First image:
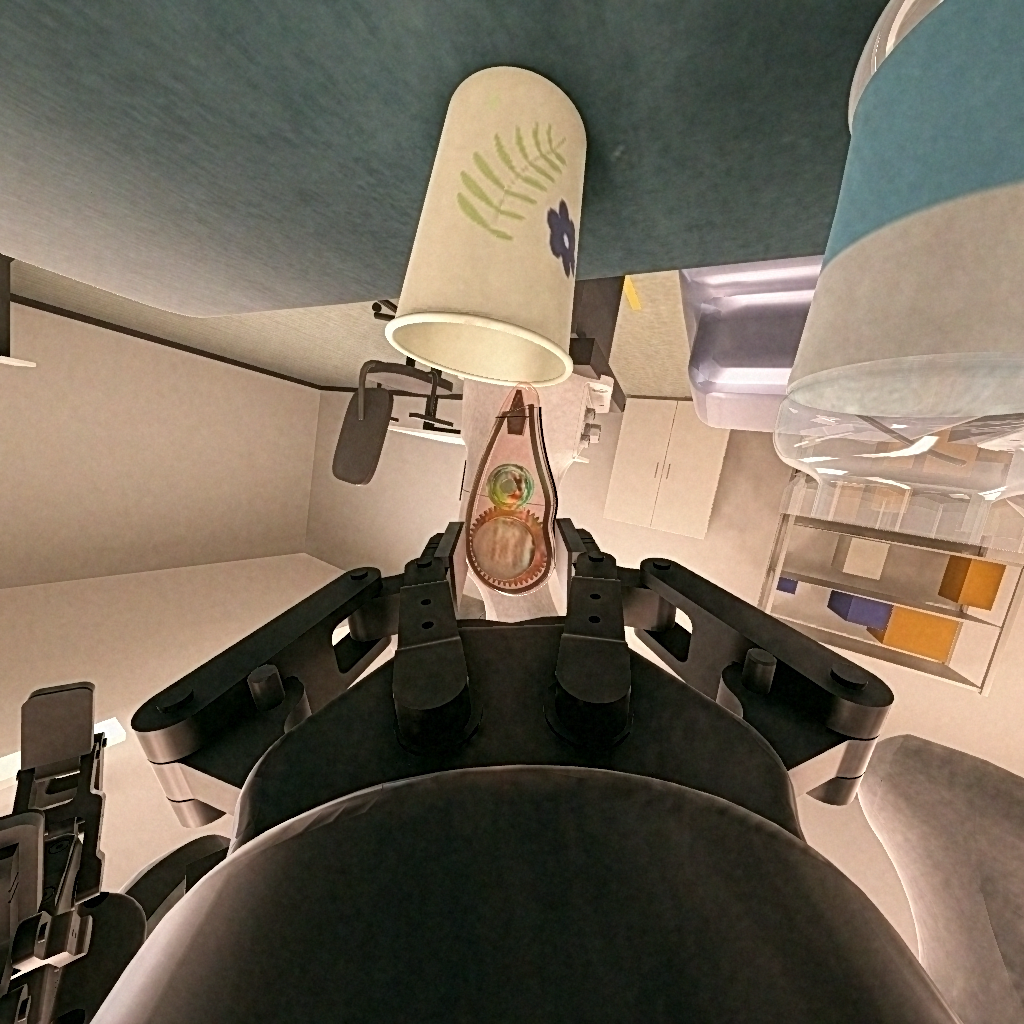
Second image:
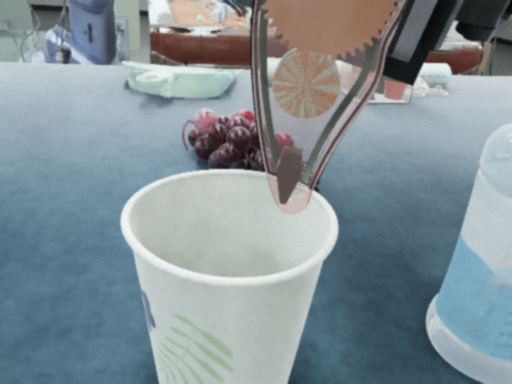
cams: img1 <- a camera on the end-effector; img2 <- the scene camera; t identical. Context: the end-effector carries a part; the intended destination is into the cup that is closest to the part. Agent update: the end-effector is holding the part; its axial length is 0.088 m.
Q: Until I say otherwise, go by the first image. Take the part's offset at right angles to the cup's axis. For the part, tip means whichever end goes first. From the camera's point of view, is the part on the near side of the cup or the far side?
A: The near side.
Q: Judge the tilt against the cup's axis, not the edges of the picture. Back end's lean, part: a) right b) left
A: a
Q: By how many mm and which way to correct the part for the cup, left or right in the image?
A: 18 mm left
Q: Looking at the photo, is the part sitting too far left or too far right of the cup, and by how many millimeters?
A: Too far right, 18 mm
